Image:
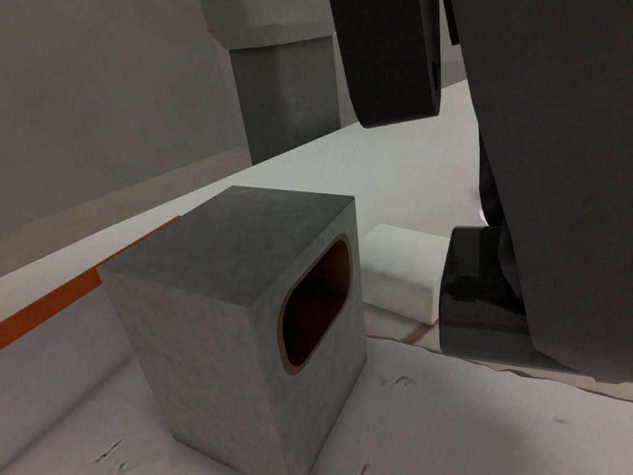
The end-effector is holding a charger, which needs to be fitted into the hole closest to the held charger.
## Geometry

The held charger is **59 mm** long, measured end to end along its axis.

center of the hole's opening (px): [321, 298]
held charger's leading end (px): [447, 285]
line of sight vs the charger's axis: 84.3°
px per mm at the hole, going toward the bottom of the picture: 3.6
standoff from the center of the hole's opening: 32.4 mm
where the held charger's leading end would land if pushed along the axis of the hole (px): [327, 263]
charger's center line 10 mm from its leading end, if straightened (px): [492, 293]

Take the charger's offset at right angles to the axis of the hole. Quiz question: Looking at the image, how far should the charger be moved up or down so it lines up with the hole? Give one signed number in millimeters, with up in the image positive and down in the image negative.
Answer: -9.8 mm

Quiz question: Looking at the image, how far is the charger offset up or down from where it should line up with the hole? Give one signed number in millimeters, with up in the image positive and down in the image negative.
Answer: +9.8 mm

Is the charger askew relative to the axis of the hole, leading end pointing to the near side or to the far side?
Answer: near side

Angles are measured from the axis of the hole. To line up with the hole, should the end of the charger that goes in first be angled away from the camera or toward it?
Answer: away

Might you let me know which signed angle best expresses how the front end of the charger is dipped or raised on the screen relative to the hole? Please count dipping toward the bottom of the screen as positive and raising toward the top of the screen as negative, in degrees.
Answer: +6.1°

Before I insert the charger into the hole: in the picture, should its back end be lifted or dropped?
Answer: Dropped
